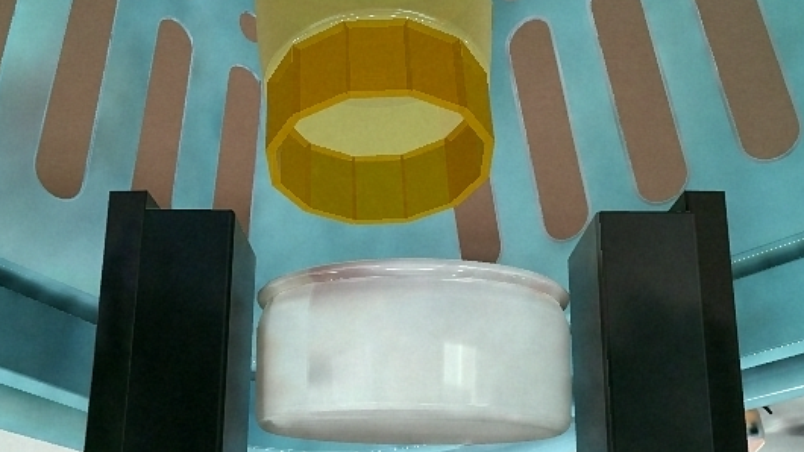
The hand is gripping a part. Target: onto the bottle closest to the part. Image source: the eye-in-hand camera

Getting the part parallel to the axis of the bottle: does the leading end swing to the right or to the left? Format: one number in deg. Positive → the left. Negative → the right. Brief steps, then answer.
Leading end at (411, 298)
10 mm back along its center line: (411, 376)
If it were straight, that would be at (416, 370)
The difference has a component of 4.5 px to the left
At about 8.15 px/mm, that's 4.5 / 8.15 = 0.6 mm
Its tail end leans asin(0.6 / 10) = 3° that way, so its leading end points to the right
Answer: 3
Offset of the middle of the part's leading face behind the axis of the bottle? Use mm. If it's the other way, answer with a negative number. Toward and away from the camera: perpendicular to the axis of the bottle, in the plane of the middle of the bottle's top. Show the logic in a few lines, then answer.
Leading end at (411, 298), bottle at (380, 164)
Gap along the axis ≈ 24.3 mm
Pushed straight on, it lands at (402, 144)
Its miss has a component of 18.3 px toward the viewer
Scale that way ≈ 4.22 px/mm
Offset = 18.3 / 4.22 = 4.3 mm
Answer: -4.3
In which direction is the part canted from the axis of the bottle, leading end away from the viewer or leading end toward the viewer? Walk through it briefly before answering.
If it were straight, the part would be seen about 62° from end-on
It's seen about 77° from end-on
Its tail end leans 77 - 62 = 15° away from the viewer, so its leading end points toward the viewer
Answer: toward
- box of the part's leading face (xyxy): [257, 257, 569, 328]
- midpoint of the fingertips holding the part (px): (411, 202)
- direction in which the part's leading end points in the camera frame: [0.02, -0.96, 0.26]
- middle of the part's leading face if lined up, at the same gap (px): (387, 314)
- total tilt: 15°
